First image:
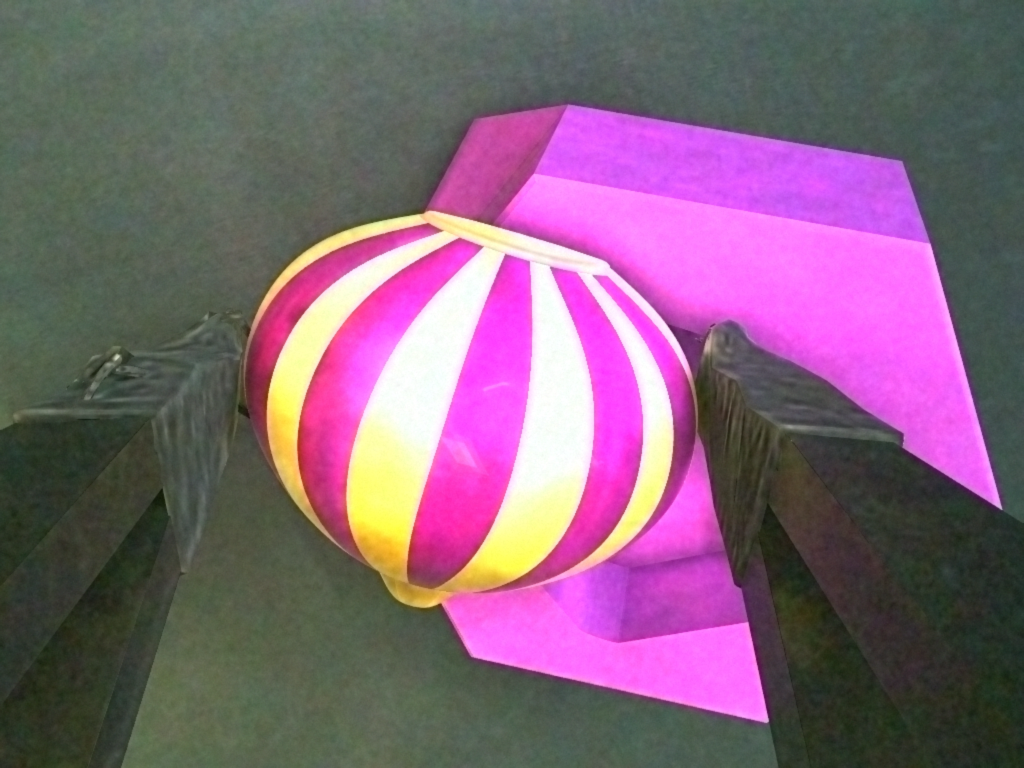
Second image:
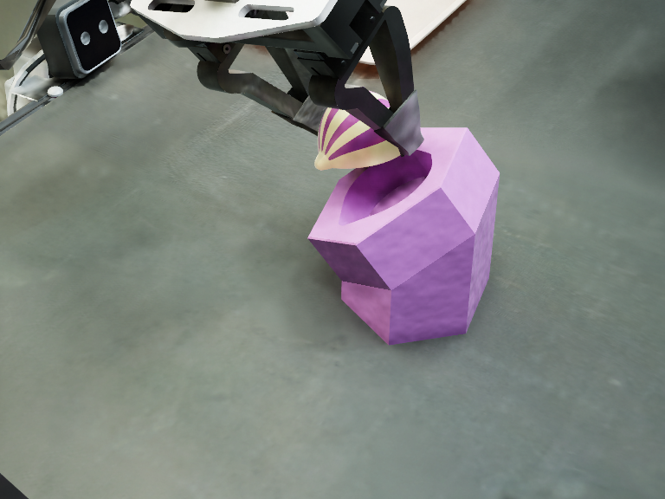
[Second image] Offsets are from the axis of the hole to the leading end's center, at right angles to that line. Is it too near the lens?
No
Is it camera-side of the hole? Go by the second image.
No.
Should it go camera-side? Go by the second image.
Yes.
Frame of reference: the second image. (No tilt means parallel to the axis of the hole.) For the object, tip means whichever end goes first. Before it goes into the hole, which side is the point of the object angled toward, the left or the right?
It's angled toward the left.
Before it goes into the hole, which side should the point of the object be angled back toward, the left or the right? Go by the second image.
It should be angled back toward the right.
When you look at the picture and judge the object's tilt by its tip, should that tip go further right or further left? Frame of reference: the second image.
The tip should go further right.
